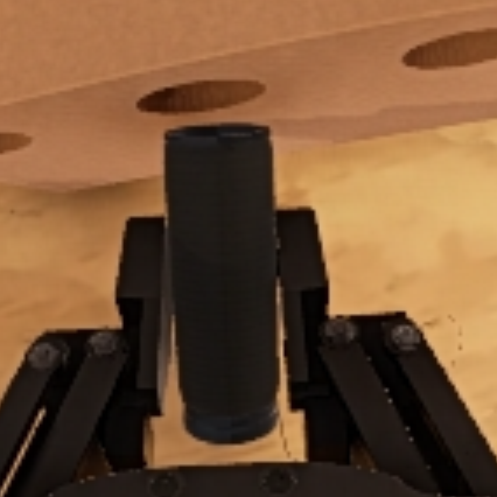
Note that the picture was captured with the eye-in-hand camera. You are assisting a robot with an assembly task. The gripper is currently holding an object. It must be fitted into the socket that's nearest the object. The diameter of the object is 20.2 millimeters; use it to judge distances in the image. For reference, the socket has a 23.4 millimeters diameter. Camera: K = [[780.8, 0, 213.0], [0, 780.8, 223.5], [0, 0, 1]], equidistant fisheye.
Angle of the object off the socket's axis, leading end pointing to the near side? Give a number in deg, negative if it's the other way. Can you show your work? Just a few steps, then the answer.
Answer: If it were straight, the object would be seen about 79° from end-on
It's seen about 97° from end-on
Its back end leans 97 - 79 = 18° to the far side, so its leading end points to the near side
Final answer: 18
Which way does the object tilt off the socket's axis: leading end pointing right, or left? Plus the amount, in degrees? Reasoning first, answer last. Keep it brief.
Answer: Leading end at x=217, y=130
50 mm back along its center line: x=229, y=382
If it were straight, that would be at x=253, y=405
The difference has a component of 22.0 px left
At about 5.31 px/mm, that's 22.0 / 5.31 = 4.1 mm
Its back end leans asin(4.1 / 50) = 5° that way, so its leading end points right
Final answer: Right, 5°
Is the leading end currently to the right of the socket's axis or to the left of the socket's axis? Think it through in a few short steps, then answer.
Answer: Leading end at x=217, y=130, socket at x=201, y=97
Gap along the axis ≈ 5.8 mm
Pushed straight in, it lands at x=212, y=99
Its miss has a component of 11.5 px right
Scale that way ≈ 5.54 px/mm
Offset = 11.5 / 5.54 = 2.1 mm
Final answer: Right
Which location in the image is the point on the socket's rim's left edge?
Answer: x=136, y=106
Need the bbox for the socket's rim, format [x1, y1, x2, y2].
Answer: [136, 79, 265, 113]
